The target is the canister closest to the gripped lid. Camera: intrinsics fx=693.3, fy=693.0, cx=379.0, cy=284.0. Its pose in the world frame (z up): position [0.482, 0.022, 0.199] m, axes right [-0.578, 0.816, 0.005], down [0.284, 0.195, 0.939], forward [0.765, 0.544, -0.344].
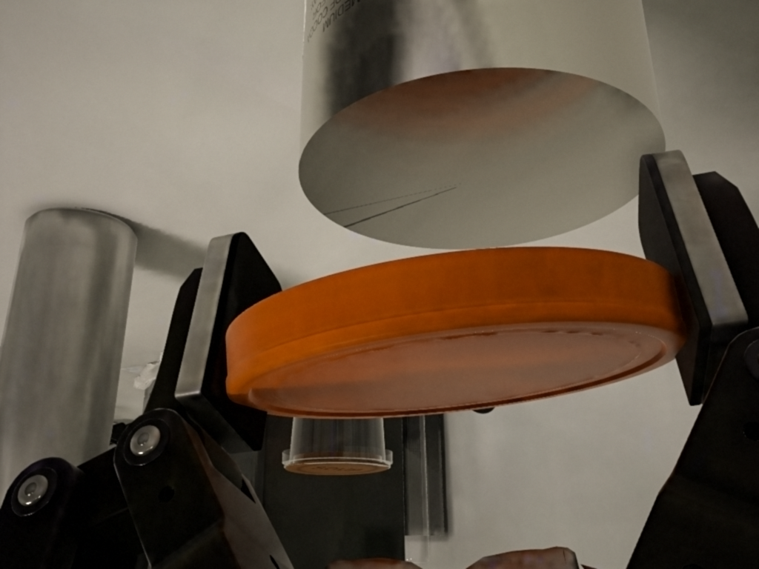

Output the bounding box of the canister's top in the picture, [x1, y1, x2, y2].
[297, 67, 666, 249]
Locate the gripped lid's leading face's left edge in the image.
(237, 353)
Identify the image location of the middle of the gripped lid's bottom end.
(446, 327)
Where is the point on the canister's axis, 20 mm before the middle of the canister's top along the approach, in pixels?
(481, 271)
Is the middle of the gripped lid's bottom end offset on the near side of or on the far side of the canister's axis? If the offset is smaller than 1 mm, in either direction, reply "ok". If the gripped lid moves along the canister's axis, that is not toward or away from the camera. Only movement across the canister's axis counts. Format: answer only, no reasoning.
Near side
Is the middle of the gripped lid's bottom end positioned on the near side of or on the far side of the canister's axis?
Near side
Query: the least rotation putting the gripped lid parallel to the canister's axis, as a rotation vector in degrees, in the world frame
[5, 2, 0]
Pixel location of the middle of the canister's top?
(476, 180)
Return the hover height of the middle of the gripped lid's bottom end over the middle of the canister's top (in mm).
33.9
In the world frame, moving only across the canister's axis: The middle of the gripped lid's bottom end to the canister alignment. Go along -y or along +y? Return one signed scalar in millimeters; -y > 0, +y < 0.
-11.4
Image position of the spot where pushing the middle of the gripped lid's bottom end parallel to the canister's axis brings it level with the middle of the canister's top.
(439, 159)
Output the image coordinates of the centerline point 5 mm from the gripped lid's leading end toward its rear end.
(449, 355)
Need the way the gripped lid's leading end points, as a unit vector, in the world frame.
[0.03, -0.09, -1.00]
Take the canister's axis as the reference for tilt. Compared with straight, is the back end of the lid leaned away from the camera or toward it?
Away from the camera
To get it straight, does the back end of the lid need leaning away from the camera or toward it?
Toward the camera
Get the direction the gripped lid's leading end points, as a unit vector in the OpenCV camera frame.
[-0.09, -0.94, 0.32]
